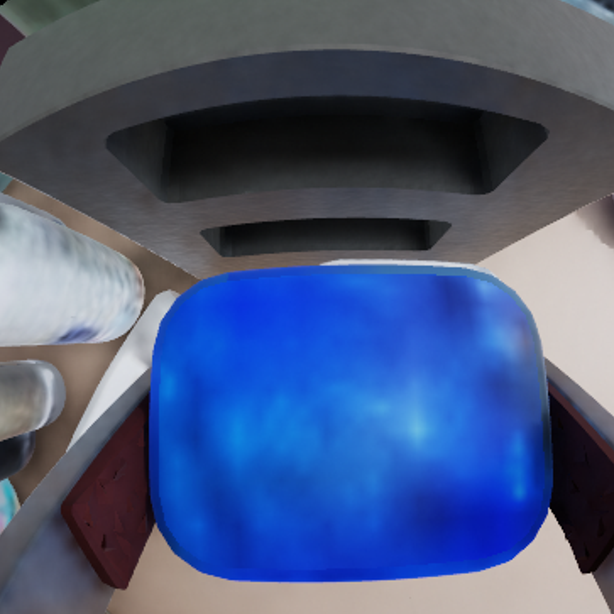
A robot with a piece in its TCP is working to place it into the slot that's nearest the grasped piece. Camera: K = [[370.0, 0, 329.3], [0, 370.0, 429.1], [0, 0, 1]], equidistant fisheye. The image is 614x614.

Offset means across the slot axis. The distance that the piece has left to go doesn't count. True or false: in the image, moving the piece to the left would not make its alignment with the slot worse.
True
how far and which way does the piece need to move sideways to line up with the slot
1.9 mm left
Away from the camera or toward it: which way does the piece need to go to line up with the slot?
toward
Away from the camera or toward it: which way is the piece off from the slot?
away
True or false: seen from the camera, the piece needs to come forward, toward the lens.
True
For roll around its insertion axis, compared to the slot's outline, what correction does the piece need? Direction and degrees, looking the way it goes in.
Clockwise 2°
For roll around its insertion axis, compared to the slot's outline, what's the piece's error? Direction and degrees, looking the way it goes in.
Counterclockwise 2°
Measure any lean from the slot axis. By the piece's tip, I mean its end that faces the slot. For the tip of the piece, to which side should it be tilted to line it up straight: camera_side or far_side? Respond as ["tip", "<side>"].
["tip", "camera_side"]
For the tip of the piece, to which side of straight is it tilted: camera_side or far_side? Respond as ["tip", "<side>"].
["tip", "far_side"]
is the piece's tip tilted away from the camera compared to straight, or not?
yes
